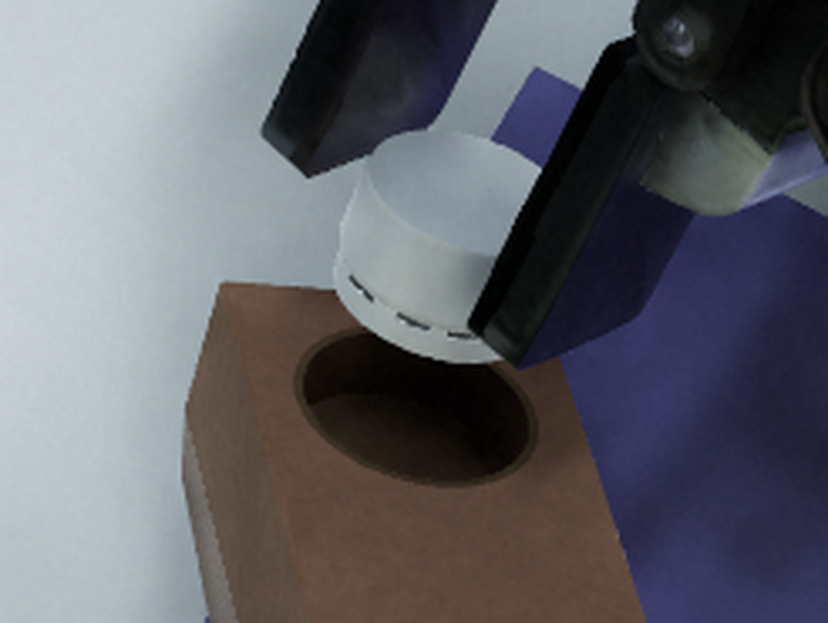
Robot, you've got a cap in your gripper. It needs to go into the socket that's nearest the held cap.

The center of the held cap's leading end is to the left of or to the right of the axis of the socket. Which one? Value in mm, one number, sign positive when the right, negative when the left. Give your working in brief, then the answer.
Leading end at (432, 300), socket at (416, 405)
Gap along the axis ≈ 13.1 mm
Pushed straight in, it lands at (400, 401)
Its miss has a component of 16.1 px to the left
Scale that way ≈ 9.96 px/mm
Offset = 16.1 / 9.96 = 1.6 mm
=> -1.6

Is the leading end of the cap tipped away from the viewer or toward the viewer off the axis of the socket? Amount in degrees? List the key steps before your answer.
If it were straight, the cap would be seen about 55° from end-on
It's seen about 57° from end-on
Its tail end leans 57 - 55 = 2° away from the viewer, so its leading end points toward the viewer
=> 2° toward
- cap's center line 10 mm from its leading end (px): (461, 219)
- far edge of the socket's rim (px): (436, 340)
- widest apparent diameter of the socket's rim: 233 px
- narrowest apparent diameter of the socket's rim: 137 px
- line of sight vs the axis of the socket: 54°
